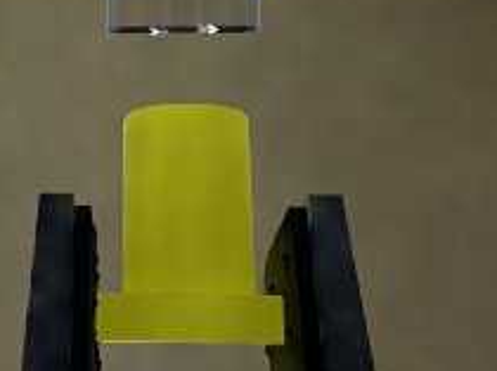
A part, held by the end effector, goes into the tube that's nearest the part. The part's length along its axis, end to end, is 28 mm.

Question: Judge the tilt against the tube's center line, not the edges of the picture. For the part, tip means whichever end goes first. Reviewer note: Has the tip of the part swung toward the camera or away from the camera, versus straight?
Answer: The tip has swung 17° away from the camera.
